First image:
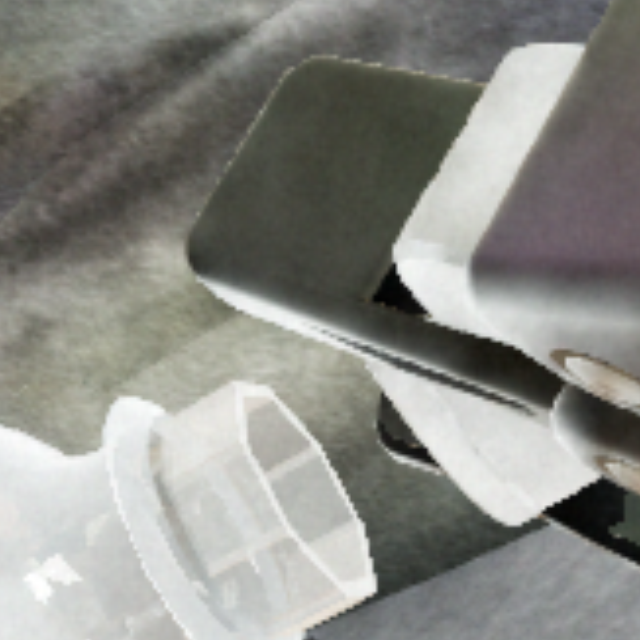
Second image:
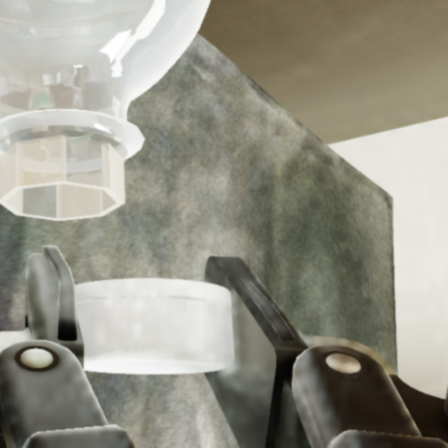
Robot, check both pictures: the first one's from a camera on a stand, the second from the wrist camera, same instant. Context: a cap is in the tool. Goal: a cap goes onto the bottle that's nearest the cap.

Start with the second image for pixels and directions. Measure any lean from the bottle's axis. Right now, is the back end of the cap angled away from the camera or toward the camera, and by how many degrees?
Away from the camera, 3.2 degrees
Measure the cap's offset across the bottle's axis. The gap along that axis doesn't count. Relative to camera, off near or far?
Near
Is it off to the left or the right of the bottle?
right
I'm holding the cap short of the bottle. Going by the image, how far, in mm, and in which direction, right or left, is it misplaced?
14.1 mm, right
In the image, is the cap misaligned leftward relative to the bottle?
No
